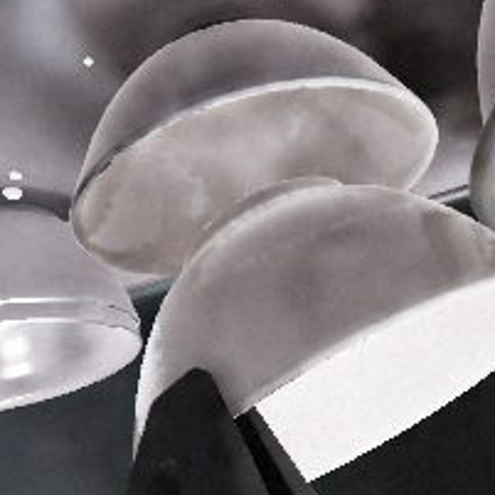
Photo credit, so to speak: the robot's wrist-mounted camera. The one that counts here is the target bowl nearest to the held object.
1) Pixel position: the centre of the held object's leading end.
[267, 234]
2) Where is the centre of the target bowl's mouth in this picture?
[260, 199]
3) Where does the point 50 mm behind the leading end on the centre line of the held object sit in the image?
[354, 399]
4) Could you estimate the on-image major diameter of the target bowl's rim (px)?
363 px
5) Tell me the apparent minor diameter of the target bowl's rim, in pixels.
161 px
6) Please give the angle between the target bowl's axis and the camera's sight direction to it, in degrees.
64.7 degrees
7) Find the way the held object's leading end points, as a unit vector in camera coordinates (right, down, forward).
[-0.39, -0.67, 0.63]
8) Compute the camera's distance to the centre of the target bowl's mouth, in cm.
19.0 cm
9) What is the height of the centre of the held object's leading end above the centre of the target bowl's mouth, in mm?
11.8 mm
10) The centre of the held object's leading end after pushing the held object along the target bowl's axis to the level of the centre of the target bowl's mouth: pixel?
[257, 199]
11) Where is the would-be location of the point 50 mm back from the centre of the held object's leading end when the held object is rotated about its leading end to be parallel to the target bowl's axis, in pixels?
[320, 416]
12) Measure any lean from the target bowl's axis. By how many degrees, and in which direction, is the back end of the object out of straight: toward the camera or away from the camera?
4.7°, toward the camera
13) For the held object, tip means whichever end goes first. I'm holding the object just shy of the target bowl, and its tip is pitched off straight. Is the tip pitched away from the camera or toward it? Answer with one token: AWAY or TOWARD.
AWAY
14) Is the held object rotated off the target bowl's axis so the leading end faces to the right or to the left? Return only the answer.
Left
